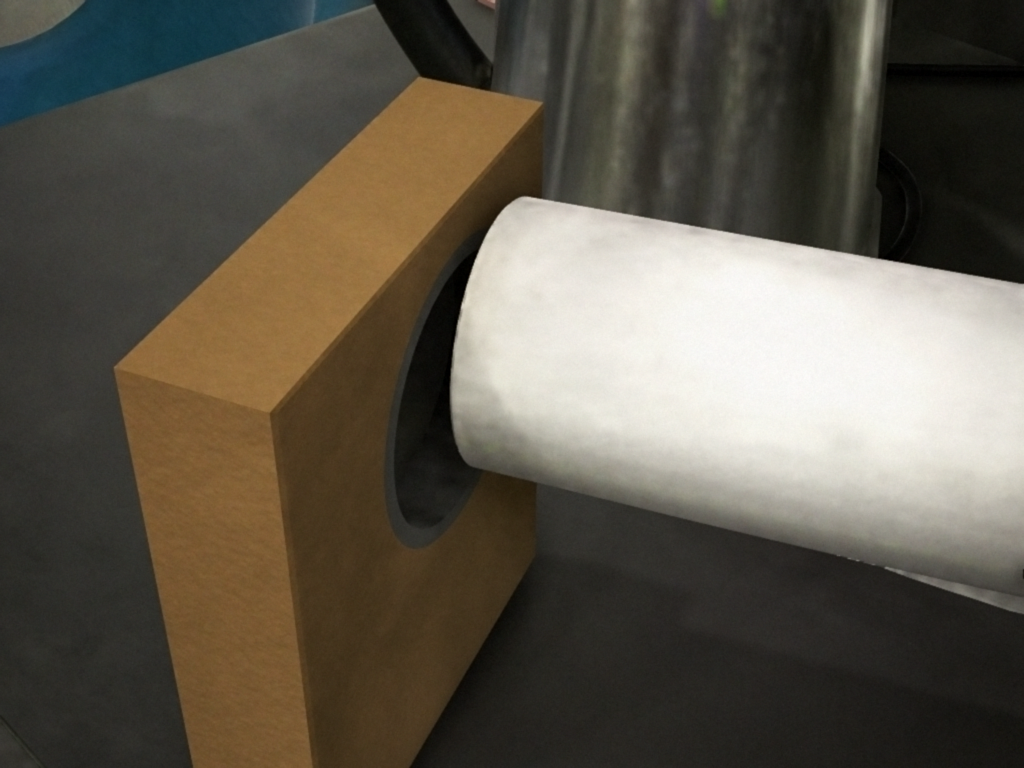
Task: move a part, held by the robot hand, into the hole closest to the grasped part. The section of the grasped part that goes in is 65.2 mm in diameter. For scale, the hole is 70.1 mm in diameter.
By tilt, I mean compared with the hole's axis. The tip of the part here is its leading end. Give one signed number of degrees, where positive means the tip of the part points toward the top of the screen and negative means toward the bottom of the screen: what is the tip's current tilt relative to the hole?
-3
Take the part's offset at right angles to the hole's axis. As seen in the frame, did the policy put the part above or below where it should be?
Above
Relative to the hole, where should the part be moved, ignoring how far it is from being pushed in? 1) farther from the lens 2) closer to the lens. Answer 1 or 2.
1
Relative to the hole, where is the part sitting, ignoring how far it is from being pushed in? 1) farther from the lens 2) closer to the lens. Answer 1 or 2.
2
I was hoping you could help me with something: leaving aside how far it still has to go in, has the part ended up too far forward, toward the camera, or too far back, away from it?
forward
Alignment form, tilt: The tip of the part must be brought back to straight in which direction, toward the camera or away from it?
The tip must be brought back 2° away from the camera.
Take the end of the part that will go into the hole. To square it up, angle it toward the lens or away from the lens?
Away from the lens
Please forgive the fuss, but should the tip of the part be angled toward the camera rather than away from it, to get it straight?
No
